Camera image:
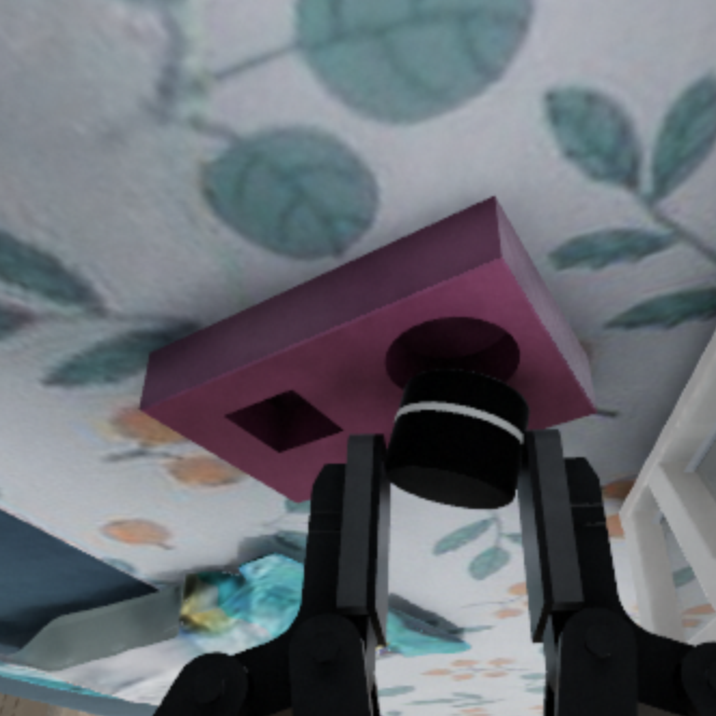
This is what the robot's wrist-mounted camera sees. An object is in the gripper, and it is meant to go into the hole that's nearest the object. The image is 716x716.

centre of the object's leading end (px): (468, 395)
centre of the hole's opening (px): (452, 362)
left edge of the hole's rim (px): (385, 367)
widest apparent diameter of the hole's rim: 135 px
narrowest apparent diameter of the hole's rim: 83 px
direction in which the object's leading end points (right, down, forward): [0.22, -0.93, 0.28]
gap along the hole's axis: 7.4 mm
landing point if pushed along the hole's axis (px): (466, 367)
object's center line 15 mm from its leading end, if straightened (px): (473, 457)
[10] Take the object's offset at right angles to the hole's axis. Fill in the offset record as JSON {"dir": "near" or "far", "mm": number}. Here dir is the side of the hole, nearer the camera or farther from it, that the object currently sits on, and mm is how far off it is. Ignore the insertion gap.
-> {"dir": "far", "mm": 2.2}
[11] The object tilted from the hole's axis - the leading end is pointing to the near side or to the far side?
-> near side
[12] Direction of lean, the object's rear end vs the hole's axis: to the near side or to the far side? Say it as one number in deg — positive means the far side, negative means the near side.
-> 10
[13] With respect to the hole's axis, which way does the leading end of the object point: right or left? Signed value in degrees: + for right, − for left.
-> 16
